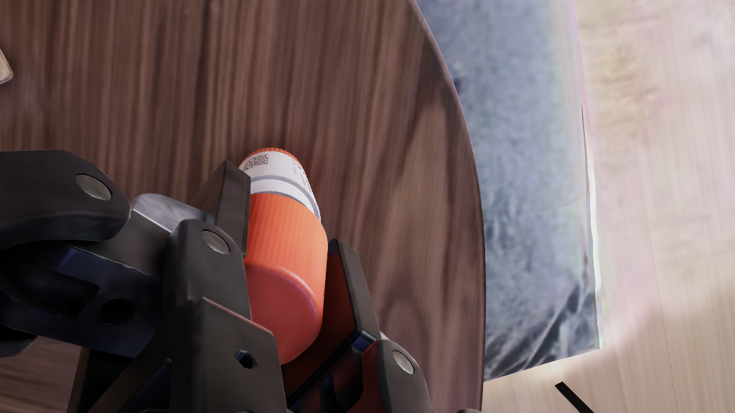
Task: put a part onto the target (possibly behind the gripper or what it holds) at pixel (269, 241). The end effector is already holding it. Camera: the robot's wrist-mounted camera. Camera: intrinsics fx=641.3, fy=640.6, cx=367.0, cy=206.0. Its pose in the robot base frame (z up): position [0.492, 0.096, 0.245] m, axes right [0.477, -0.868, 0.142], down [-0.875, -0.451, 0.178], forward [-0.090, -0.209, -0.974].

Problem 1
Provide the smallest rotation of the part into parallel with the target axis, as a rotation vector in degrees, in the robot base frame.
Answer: [-4, 21, 0]

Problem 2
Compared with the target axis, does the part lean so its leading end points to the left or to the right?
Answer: right

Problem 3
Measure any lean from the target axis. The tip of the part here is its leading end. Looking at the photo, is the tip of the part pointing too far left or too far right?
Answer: It's pointing too far right.

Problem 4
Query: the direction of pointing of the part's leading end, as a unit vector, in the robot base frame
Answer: [0.36, 0.07, -0.93]

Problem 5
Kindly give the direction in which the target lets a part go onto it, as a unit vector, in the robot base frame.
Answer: [0.00, 0.00, -1.00]

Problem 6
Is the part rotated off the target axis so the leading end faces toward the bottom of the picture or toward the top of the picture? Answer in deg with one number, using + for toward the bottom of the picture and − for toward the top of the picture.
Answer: -21

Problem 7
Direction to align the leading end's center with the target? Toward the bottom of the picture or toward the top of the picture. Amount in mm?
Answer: 0.6 mm down

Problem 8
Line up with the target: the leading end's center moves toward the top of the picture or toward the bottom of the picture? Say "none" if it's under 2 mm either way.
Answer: none
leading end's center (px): (267, 244)
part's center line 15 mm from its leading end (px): (259, 286)
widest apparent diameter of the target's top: 104 px
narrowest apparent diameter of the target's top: 99 px
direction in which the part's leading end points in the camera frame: [-0.02, -0.51, 0.86]
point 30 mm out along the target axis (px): (268, 278)
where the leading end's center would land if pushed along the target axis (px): (267, 238)
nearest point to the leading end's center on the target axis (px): (269, 247)
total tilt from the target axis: 22°
